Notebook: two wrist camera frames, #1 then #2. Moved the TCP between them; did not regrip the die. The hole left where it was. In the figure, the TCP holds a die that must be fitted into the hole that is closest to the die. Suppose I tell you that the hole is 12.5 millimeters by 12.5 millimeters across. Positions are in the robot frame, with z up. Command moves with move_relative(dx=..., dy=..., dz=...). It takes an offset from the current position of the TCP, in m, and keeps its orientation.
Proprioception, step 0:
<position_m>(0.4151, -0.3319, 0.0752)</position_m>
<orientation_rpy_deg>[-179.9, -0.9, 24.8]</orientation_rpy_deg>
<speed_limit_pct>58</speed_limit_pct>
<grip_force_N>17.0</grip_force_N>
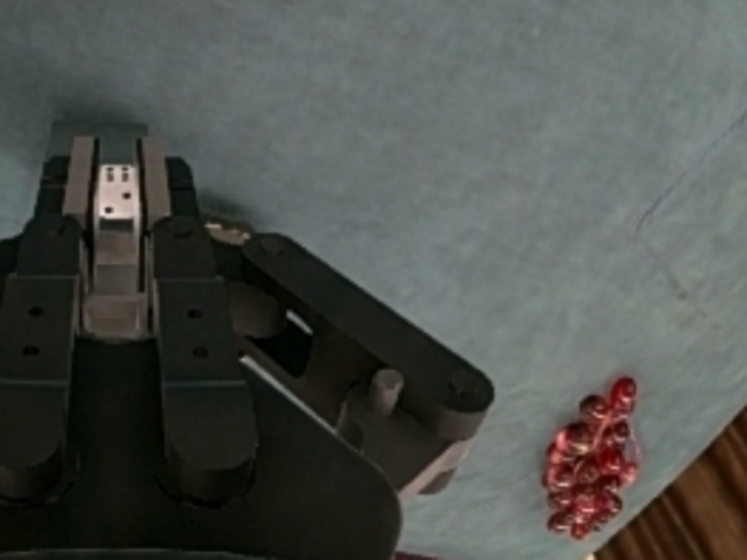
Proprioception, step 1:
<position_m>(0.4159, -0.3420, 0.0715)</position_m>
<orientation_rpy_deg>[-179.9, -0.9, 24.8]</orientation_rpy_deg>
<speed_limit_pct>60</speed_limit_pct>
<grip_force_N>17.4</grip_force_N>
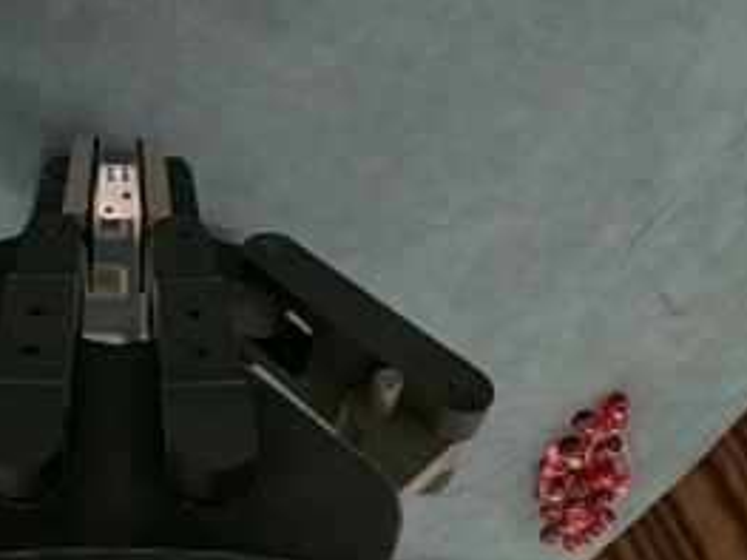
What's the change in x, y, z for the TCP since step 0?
(0.0008, -0.0101, -0.0037)
